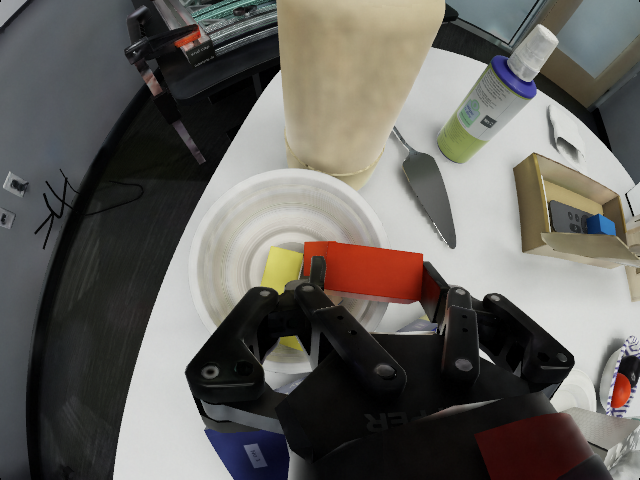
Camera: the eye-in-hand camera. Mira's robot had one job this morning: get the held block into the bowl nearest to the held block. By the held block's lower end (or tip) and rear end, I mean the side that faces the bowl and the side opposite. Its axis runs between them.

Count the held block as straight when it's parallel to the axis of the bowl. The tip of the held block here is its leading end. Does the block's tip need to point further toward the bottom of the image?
No
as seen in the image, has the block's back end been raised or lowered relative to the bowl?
it's been raised.
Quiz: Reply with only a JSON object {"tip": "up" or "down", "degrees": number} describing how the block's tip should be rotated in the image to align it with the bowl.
{"tip": "up", "degrees": 5.5}
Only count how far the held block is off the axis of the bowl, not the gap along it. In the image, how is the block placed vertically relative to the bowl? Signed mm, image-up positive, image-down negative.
-11.4 mm
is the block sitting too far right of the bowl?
yes
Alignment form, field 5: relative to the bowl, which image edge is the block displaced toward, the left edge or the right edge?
Right edge
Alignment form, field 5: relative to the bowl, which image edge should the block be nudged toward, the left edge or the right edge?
Left edge
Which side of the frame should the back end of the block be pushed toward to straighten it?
Right
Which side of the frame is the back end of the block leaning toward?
Left
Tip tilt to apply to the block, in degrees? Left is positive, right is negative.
+5.4°
